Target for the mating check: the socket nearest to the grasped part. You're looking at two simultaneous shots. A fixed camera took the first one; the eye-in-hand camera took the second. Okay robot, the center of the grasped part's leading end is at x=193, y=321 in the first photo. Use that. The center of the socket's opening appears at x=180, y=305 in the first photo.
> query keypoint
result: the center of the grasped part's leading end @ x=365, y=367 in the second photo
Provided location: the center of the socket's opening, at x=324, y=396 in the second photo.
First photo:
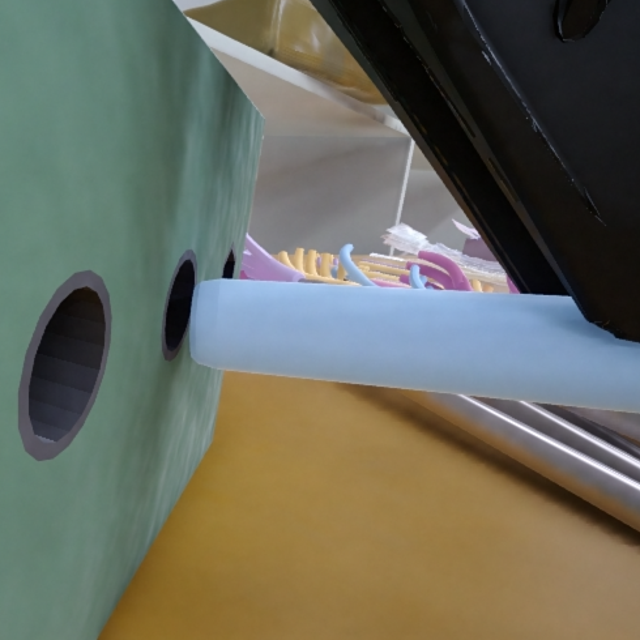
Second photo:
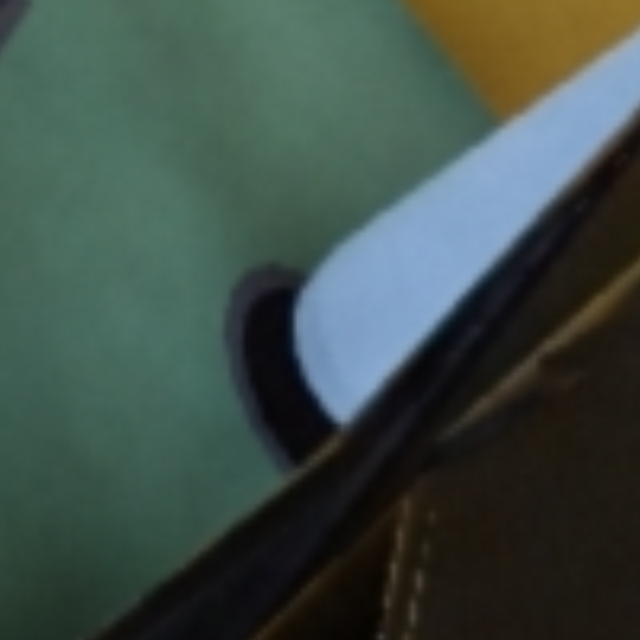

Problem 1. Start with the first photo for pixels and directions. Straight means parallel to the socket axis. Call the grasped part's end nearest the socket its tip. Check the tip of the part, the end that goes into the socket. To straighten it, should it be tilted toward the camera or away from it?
Away from it
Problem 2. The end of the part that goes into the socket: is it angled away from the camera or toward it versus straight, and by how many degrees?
Toward the camera, 6°
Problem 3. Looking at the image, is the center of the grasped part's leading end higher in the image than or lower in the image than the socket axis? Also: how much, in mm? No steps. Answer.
1.9 mm lower
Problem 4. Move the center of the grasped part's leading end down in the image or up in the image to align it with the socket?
up
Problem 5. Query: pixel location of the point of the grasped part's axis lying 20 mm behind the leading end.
x=345, y=333
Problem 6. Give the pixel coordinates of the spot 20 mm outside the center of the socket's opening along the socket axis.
x=328, y=335
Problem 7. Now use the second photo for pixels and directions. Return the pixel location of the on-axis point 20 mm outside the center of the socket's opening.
x=593, y=252
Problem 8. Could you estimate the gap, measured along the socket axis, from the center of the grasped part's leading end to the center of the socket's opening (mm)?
2.4
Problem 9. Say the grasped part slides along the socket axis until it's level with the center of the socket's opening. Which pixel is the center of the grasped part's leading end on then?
x=336, y=382
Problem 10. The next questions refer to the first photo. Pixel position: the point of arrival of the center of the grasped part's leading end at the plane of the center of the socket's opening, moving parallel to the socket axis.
x=177, y=318
